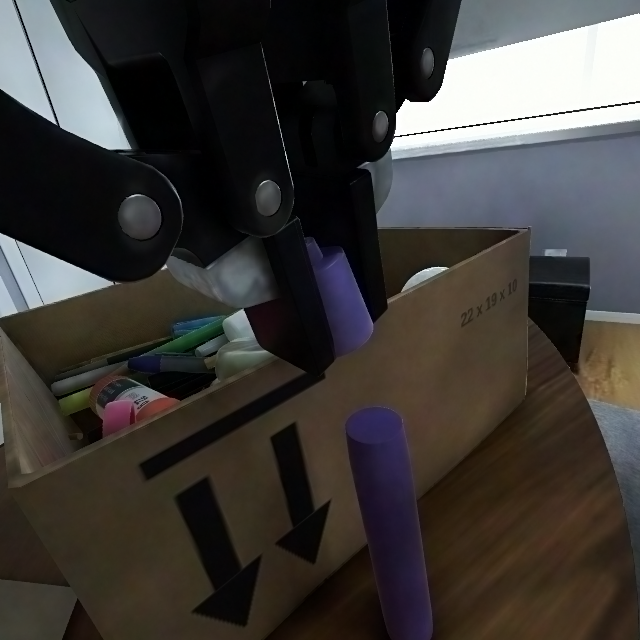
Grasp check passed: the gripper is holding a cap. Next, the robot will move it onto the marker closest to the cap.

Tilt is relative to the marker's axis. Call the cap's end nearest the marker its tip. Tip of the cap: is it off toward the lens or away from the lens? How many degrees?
Away from the lens, 4.8°
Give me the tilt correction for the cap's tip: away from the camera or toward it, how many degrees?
Toward the camera, 4.8°
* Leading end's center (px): (344, 338)
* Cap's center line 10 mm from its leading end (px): (326, 305)
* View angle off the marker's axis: 52.1°
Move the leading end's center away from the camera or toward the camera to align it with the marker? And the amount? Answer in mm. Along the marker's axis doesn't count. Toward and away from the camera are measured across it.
0.0 mm
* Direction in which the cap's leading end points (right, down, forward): [0.43, 0.80, 0.42]
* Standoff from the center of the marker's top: 26.3 mm
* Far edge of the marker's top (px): (370, 406)
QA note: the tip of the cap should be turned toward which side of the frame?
Left
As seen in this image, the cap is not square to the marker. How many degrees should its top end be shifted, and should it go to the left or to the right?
15.2 degrees, to the right
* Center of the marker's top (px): (373, 423)
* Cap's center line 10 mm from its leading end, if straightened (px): (337, 300)
